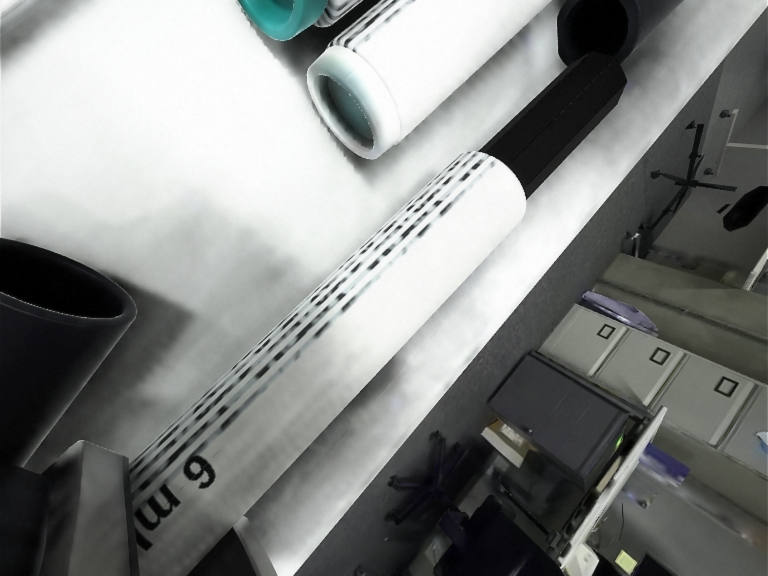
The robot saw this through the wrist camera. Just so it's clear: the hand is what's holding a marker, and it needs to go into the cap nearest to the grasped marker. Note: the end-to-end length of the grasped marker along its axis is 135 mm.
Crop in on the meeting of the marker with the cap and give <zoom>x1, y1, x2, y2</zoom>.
<zoom>420, 0, 760, 340</zoom>
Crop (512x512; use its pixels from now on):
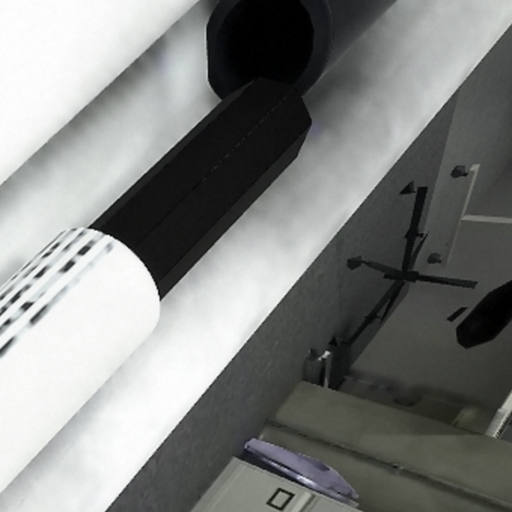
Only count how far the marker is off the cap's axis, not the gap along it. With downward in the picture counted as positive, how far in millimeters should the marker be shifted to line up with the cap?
-9 mm
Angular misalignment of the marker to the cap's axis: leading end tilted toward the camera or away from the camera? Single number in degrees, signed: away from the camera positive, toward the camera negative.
1
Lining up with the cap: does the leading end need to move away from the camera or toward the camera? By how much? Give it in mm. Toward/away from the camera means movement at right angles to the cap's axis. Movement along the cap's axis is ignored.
Away, 3 mm
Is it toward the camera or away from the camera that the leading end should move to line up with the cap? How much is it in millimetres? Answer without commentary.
Away, 3 mm
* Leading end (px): (260, 127)
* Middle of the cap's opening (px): (262, 47)
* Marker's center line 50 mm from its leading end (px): (43, 343)
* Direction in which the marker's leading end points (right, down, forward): [0.69, -0.68, 0.23]
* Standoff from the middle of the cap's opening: 14 mm
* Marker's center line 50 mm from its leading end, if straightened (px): (36, 342)
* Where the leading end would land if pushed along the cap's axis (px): (311, 78)
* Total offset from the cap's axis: 9 mm
